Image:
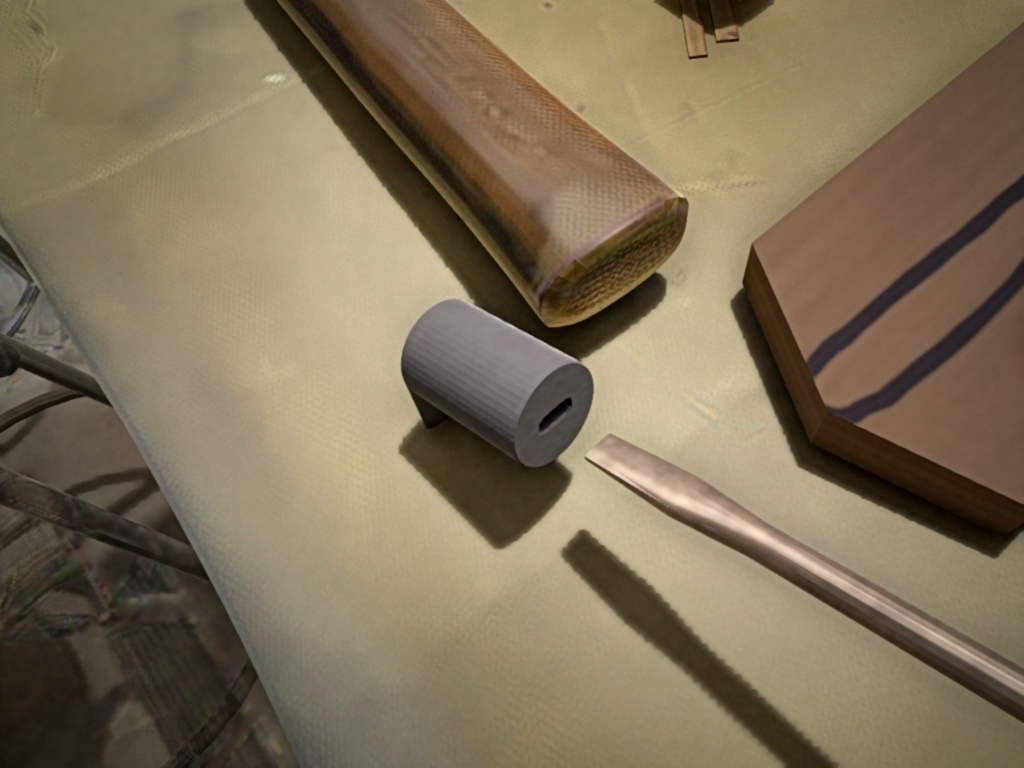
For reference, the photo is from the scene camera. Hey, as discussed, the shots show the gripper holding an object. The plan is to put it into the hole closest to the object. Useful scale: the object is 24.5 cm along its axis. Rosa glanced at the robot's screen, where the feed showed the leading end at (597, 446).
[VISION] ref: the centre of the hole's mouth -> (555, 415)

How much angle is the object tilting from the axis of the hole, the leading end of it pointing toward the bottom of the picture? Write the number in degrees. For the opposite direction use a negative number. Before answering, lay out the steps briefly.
Leading end at (597, 446)
50 mm back along its center line: (873, 607)
If it were straight, that would be at (872, 611)
The difference has a component of 3.8 px toward the top of the picture
At about 7.23 px/mm, that's 3.8 / 7.23 = 0.5 mm
Its rear end leans asin(0.5 / 50) = 1° that way, so its leading end points toward the bottom of the picture
So: 1
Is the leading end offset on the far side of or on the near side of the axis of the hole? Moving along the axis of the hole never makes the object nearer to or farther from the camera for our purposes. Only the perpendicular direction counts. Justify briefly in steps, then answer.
Leading end at (597, 446), hole at (555, 415)
Gap along the axis ≈ 9.4 mm
Pushed straight in, it lands at (558, 422)
Its miss has a component of 5.5 px to the far side
Scale that way ≈ 2.92 px/mm
Offset = 5.5 / 2.92 = 1.9 mm
So: far side
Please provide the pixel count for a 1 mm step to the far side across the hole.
3.0
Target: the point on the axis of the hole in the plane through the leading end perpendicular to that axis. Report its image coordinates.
(595, 439)
